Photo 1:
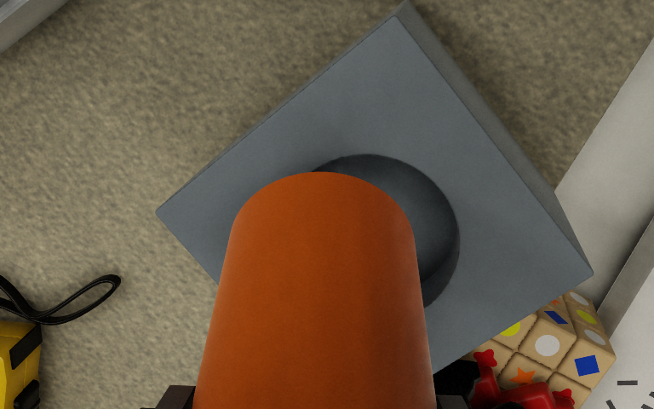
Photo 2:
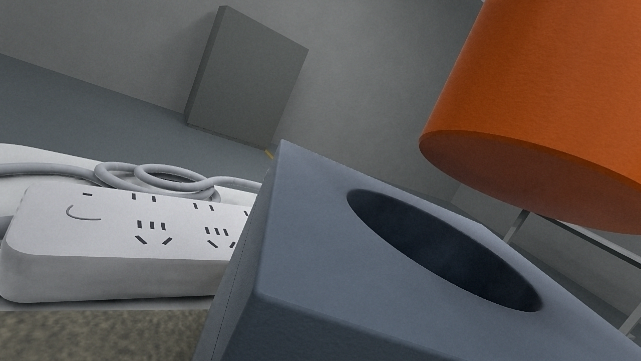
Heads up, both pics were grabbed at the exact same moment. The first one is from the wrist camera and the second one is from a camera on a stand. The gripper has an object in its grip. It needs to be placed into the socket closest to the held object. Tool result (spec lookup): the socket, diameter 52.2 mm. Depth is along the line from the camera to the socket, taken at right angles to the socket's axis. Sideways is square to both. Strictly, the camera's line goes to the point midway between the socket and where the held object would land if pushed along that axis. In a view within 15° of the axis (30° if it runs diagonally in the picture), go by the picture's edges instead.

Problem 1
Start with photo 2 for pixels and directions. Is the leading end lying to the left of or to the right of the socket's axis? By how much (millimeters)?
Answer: Right, 9.8 mm

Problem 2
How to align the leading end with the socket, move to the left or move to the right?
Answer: Left
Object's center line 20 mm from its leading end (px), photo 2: (558, 104)

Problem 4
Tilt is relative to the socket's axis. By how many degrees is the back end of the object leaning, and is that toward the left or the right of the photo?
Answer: 6°, toward the left.

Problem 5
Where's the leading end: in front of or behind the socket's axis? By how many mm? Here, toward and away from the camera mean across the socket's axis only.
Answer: In front, 6.3 mm

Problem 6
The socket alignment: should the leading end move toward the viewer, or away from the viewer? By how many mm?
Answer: Away, 6.3 mm
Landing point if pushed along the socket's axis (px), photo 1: (332, 222)
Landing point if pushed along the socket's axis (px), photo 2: (470, 265)
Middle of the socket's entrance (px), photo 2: (436, 237)
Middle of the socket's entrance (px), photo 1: (367, 242)
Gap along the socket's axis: 21.3 mm
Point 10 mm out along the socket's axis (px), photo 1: (364, 255)
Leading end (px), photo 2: (521, 185)
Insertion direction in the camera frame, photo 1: [0.14, -0.32, 0.94]
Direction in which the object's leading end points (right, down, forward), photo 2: [-0.44, 0.90, -0.04]
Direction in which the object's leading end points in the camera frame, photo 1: [0.02, -0.55, 0.84]
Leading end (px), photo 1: (321, 249)

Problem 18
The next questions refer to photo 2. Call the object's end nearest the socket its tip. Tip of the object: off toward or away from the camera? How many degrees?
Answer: Toward, 15°

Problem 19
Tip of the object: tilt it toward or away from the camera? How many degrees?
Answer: Away, 15°
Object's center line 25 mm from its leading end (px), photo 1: (319, 314)

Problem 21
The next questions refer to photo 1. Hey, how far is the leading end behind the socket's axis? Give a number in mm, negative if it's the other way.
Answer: -2.8
